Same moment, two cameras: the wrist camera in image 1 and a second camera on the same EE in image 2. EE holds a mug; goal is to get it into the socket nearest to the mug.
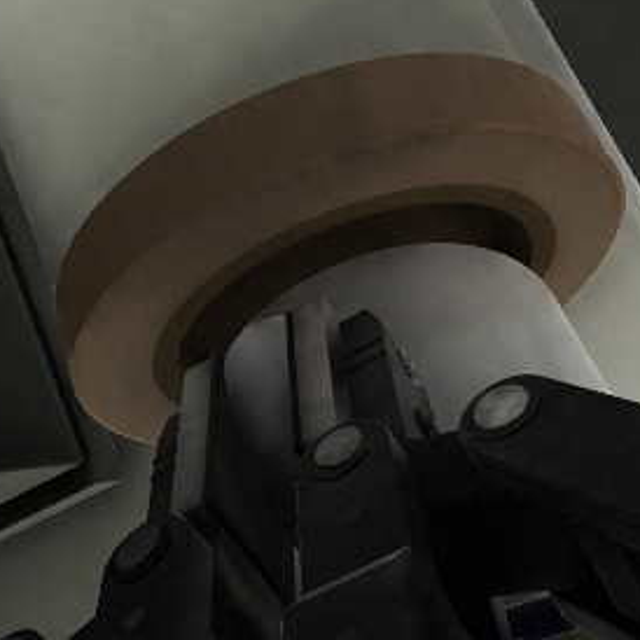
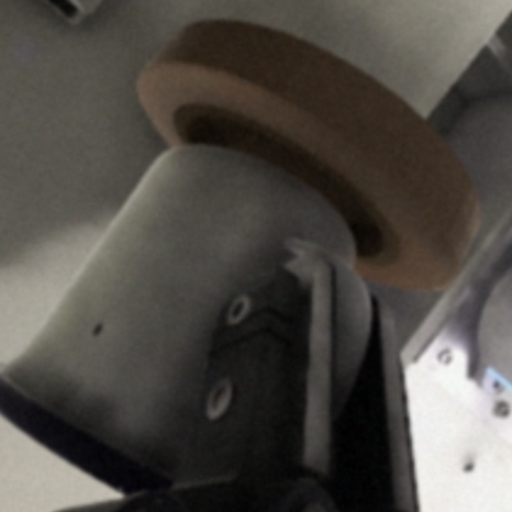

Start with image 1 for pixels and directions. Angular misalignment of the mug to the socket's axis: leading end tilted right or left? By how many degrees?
right, 0.5°

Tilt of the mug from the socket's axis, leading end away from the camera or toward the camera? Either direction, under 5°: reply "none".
away

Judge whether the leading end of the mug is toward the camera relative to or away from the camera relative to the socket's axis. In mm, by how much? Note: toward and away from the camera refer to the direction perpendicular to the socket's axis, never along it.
away, 7.9 mm

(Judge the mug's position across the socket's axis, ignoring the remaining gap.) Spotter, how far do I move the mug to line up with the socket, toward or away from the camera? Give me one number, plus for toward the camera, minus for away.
+7.9 mm

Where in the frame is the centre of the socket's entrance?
(359, 318)

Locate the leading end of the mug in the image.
(382, 363)

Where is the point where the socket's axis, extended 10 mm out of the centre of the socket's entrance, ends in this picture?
(375, 357)

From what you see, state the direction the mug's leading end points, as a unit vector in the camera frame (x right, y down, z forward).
[-0.24, -0.66, 0.71]

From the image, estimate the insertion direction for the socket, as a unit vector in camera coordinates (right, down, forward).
[-0.30, -0.79, 0.53]

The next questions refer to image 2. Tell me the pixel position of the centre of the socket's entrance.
(277, 191)

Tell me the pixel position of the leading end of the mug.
(254, 209)

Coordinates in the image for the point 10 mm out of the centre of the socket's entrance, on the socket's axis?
(262, 214)

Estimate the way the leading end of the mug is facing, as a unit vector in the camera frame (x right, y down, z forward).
[0.40, -0.75, 0.53]

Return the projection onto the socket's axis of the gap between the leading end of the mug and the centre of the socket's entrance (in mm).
8.7 mm

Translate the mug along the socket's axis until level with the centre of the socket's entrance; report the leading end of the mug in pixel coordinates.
(266, 190)

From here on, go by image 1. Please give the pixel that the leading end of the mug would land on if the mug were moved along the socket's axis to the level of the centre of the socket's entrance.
(369, 330)

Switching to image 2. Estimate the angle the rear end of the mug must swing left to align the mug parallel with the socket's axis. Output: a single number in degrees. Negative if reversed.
7.1

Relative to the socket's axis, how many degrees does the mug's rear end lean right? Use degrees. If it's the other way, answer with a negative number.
7.1

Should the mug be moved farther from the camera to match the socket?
No
